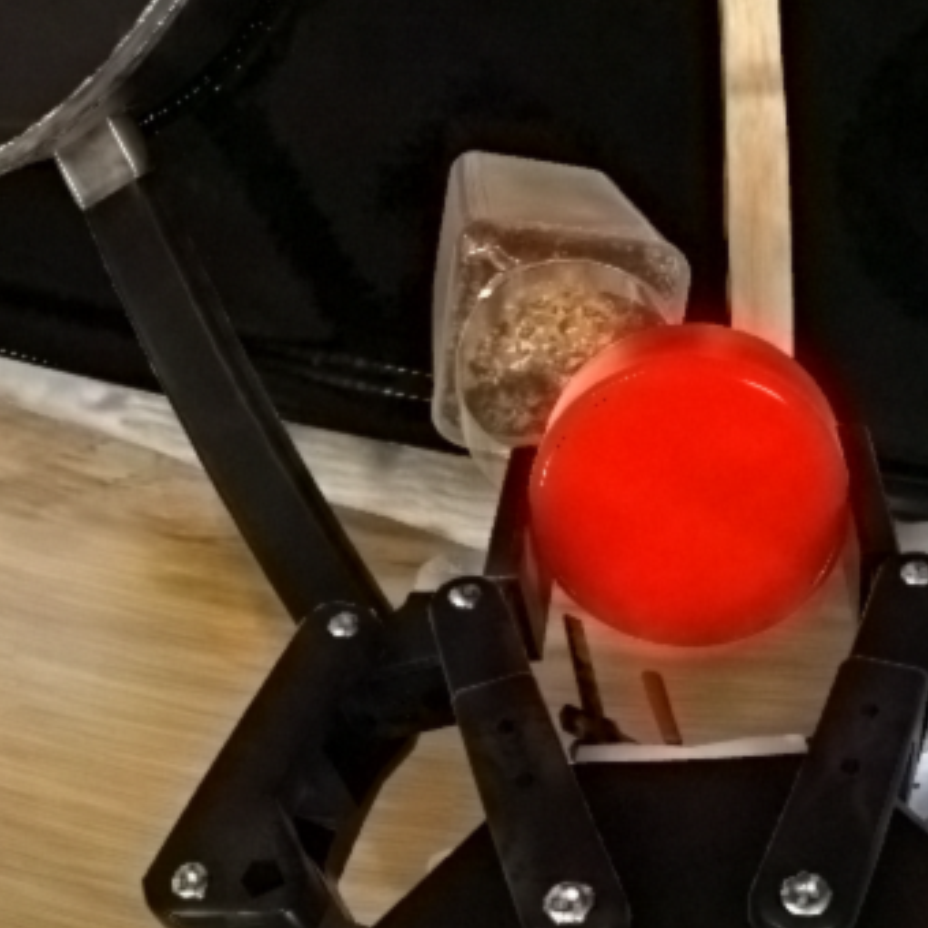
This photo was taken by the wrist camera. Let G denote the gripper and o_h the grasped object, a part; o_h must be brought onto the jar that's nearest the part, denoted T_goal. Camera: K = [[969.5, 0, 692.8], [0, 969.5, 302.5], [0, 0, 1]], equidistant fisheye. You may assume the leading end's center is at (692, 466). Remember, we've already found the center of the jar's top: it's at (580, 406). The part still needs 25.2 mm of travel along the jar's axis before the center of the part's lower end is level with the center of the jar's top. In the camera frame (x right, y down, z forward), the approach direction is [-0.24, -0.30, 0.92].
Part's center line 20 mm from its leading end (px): (689, 511)
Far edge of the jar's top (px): (623, 501)
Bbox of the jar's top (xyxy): [459, 290, 697, 511]
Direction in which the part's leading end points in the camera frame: [0.03, -0.22, 0.97]
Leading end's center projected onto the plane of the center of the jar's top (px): (664, 413)
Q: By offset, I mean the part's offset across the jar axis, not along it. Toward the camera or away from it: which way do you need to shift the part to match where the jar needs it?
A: Toward
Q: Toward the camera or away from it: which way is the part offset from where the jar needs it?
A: Away
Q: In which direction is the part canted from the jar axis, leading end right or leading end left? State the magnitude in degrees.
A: Right, 13°
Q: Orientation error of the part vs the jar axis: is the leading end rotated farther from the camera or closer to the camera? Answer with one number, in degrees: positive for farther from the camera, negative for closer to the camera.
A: +10
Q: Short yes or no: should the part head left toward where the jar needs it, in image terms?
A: Yes
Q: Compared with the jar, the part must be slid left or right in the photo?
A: Left
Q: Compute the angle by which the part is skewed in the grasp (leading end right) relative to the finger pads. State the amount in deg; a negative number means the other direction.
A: +1
